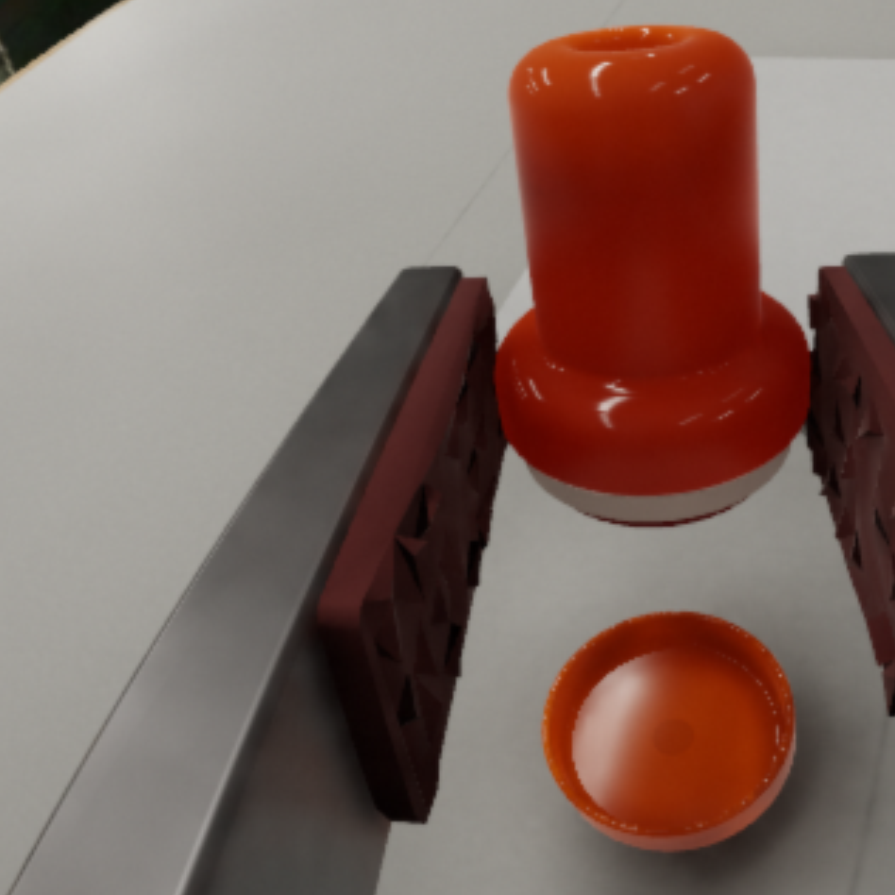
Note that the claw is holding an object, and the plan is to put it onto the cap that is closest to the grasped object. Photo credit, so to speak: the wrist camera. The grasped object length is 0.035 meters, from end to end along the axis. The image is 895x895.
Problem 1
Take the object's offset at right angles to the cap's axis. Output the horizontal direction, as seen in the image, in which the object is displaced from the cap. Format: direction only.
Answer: right
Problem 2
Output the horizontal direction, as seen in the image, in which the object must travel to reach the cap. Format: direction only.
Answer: left
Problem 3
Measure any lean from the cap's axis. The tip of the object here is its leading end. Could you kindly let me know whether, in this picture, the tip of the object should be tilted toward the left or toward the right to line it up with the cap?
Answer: The tip should be tilted toward the right.
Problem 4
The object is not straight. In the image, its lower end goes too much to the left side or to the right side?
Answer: left
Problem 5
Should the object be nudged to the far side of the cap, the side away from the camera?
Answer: No
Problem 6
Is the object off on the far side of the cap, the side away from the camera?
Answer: Yes
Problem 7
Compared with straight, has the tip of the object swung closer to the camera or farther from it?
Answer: closer
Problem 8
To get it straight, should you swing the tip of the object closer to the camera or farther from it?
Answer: farther
